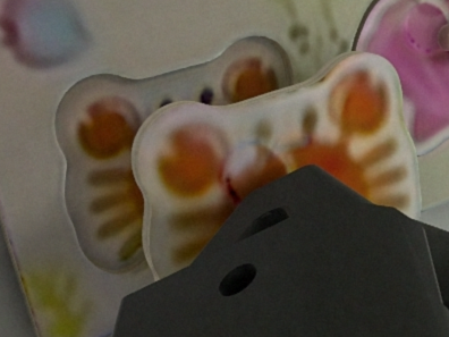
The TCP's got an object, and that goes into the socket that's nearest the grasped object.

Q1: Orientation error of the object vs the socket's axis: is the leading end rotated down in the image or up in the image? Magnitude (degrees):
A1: Up, 1°
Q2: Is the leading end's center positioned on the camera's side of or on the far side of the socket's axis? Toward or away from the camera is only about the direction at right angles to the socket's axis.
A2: Far side
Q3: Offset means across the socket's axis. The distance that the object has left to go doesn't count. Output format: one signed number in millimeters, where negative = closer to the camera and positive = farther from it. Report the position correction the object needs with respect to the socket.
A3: -4.4
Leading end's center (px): [281, 184]
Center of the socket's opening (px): [192, 152]
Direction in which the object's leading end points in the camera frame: [-0.45, -0.21, 0.87]
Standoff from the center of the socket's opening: 32.1 mm
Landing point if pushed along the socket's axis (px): [210, 155]
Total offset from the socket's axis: 4.5 mm
